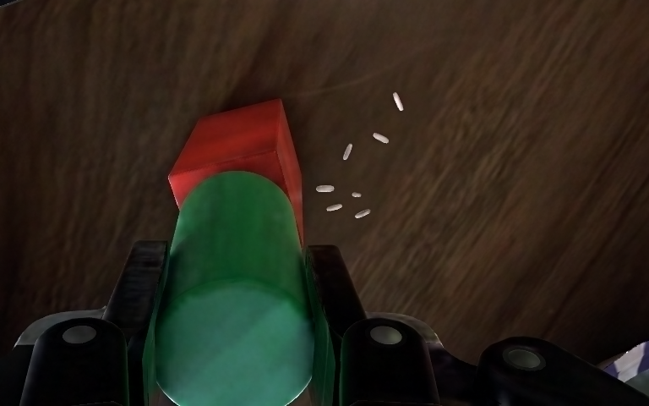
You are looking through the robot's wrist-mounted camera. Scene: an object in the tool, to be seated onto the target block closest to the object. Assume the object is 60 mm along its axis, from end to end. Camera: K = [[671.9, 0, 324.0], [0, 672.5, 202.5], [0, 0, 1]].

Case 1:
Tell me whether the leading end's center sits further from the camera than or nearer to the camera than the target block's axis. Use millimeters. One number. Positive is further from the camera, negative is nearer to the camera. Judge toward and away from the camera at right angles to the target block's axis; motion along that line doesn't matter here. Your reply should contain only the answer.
0.0
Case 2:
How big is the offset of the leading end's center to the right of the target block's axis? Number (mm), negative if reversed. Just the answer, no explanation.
0.5
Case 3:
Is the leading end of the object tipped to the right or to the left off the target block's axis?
left
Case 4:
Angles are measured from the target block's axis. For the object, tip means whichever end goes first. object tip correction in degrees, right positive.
4.1
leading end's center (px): (237, 223)
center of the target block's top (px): (237, 214)
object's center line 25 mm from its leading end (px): (236, 267)
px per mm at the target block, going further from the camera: 3.6
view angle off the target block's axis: 22.6°
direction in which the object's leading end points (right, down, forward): [-0.12, -0.36, 0.93]
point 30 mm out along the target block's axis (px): (226, 265)
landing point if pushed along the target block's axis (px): (239, 214)
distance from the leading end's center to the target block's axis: 0.5 mm
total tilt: 4.3°
